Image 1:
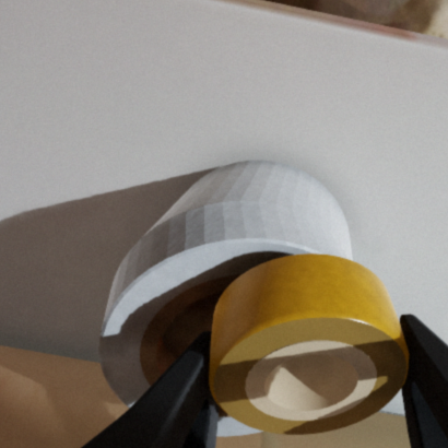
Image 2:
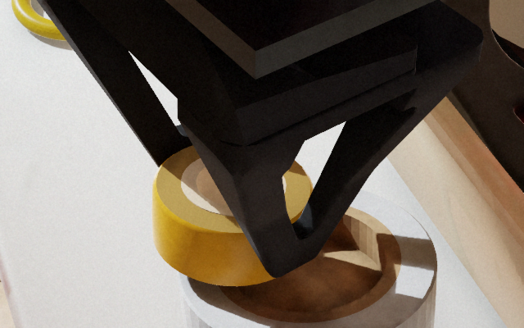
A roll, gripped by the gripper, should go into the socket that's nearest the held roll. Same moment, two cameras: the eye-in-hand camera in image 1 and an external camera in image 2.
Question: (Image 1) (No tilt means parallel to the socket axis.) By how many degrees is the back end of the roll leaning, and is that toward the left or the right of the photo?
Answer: 6°, toward the left.

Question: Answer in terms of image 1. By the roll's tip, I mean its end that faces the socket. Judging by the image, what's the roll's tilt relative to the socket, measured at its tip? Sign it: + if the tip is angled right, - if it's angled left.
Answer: 6°

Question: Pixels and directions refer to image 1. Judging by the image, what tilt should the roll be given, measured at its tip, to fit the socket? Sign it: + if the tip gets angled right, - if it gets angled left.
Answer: -6°

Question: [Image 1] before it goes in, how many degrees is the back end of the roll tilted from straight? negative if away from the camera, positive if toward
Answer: -5°

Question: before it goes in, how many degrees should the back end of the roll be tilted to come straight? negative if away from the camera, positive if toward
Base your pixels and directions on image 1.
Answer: +5°

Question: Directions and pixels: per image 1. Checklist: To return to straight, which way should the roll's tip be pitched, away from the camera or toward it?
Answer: The tip should be pitched 5° away from the camera.

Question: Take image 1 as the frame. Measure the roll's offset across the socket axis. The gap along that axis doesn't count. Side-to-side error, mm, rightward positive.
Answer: 16.3 mm

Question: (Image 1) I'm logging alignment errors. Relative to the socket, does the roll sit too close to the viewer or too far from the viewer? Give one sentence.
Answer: It sits too close to the viewer.

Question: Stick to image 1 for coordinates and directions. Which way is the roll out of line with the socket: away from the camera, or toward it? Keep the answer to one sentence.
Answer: It is out of line toward the camera.

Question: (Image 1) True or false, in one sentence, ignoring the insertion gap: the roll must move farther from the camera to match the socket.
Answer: True, it must move farther from the camera.
